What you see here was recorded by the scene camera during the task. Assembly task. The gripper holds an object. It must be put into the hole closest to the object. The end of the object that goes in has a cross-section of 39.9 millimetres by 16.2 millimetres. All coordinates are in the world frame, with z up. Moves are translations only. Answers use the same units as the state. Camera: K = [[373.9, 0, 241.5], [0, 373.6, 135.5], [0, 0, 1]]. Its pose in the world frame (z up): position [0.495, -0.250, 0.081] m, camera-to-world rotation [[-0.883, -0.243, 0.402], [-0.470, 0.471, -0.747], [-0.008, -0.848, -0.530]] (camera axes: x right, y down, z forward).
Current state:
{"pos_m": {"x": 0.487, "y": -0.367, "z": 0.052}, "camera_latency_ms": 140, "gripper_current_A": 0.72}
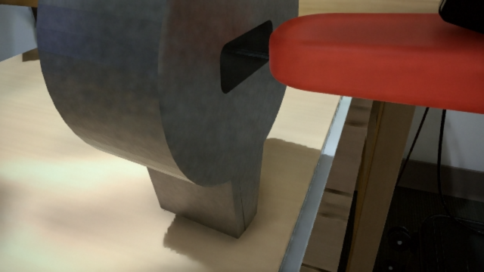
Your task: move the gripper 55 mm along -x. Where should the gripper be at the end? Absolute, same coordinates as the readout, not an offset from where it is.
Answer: {"x": 0.432, "y": -0.367, "z": 0.052}
